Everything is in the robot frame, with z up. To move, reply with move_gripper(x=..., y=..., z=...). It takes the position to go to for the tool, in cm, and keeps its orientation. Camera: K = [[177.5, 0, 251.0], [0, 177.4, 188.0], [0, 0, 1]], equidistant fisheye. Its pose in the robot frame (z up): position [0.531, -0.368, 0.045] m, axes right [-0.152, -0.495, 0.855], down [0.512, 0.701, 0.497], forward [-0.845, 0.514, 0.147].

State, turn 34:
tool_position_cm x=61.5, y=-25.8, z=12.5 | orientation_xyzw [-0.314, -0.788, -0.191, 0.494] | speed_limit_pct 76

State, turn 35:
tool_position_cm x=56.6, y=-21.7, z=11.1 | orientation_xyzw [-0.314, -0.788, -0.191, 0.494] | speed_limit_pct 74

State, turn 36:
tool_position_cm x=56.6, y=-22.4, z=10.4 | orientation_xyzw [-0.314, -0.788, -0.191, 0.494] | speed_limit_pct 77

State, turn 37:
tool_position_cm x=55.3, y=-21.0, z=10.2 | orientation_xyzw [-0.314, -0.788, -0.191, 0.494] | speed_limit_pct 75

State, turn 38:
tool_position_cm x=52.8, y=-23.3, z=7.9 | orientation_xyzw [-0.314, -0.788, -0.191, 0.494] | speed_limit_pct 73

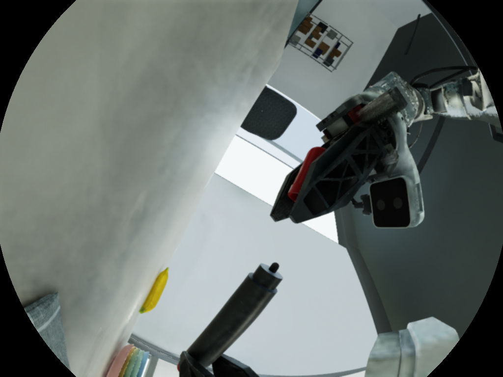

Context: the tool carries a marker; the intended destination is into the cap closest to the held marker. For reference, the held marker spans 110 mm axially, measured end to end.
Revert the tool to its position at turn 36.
move_gripper(x=56.6, y=-22.4, z=10.4)
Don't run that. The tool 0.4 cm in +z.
move_gripper(x=52.8, y=-23.3, z=8.3)
